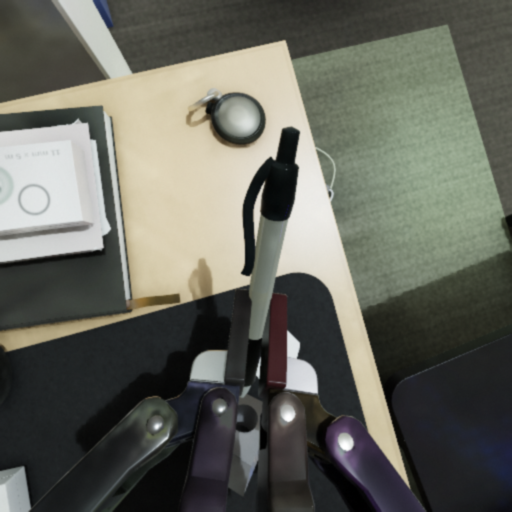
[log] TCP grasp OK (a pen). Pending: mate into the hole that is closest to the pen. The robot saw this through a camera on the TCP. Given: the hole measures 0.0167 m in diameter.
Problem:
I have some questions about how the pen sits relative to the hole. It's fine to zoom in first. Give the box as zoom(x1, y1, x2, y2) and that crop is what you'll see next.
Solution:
zoom(200, 350, 340, 490)
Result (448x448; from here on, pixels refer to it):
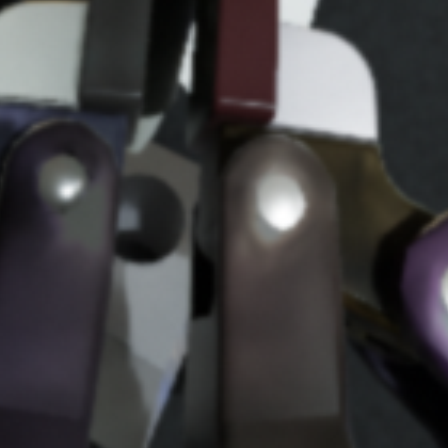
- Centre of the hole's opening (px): (141, 217)
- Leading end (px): (134, 142)
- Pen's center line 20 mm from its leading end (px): (146, 79)
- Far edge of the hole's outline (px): (149, 175)
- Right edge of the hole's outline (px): (185, 227)
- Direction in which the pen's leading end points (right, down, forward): [-0.13, 0.81, 0.57]
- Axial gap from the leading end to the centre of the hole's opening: 16.2 mm
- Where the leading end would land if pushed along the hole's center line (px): (124, 195)

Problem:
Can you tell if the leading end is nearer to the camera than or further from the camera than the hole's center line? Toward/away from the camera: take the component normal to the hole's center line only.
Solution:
Further

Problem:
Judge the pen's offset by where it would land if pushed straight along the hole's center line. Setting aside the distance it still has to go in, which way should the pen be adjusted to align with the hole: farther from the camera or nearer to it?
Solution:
Nearer

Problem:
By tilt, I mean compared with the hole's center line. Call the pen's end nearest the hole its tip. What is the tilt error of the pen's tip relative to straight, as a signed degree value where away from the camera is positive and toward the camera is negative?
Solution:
+5°
